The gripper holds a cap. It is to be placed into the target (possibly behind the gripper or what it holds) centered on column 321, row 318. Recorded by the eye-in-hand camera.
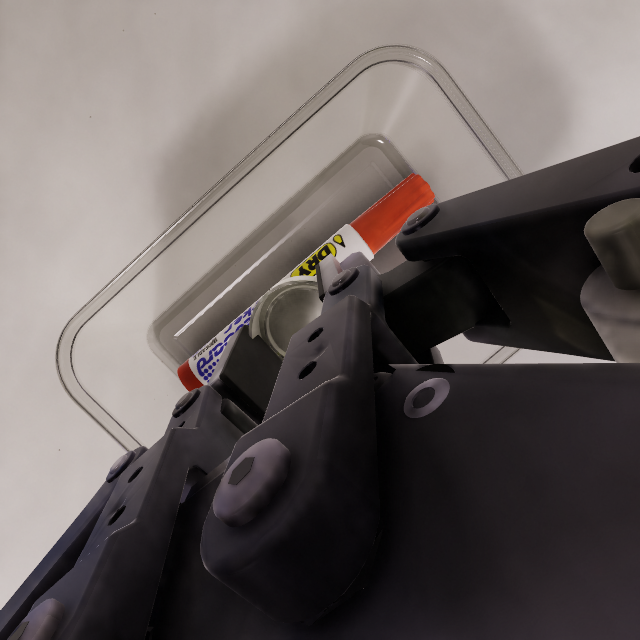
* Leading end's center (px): [304, 323]
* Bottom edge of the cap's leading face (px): [305, 368]
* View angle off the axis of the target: 9.1°
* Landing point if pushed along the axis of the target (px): [304, 320]
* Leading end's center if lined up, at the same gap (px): [322, 321]

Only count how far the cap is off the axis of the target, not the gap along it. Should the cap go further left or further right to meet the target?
right

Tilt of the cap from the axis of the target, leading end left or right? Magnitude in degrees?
4.3° right
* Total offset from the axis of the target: 5.8 mm
